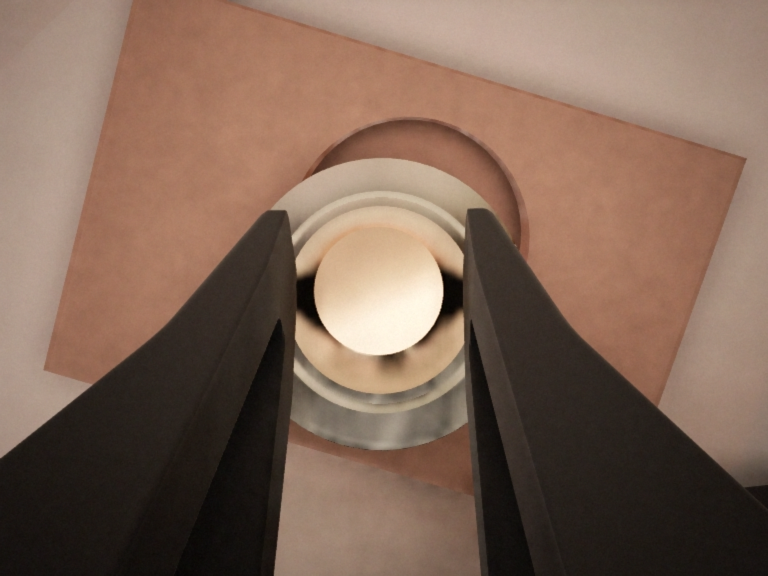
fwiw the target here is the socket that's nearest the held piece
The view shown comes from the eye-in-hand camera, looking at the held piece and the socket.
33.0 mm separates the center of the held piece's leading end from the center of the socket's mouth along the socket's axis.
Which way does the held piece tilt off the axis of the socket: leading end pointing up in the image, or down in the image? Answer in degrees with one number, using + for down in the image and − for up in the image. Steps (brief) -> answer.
Leading end at (381, 303)
20 mm back along its center line: (378, 290)
If it were straight, that would be at (377, 327)
The difference has a component of 36.4 px up in the image
At about 7.35 px/mm, that's 36.4 / 7.35 = 5.0 mm
Its tail end leans asin(5.0 / 20) = 14° that way, so its leading end points down in the image
So: 14
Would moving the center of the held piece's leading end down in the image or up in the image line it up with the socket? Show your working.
Leading end at (381, 303), socket at (408, 239)
Gap along the axis ≈ 33.0 mm
Pushed straight in, it lands at (385, 275)
Its miss has a component of 35.4 px down in the image
Scale that way ≈ 5.11 px/mm
Offset = 35.4 / 5.11 = 6.9 mm
So: up
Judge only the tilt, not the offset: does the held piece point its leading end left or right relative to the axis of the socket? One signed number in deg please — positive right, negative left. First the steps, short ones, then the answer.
Leading end at (381, 303)
20 mm back along its center line: (378, 290)
If it were straight, that would be at (377, 327)
The difference has a component of 0.6 px right
At about 7.46 px/mm, that's 0.6 / 7.46 = 0.1 mm
Its tail end leans asin(0.1 / 20) = 0° that way
So: 0
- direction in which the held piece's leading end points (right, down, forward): [0.02, 0.10, 0.99]
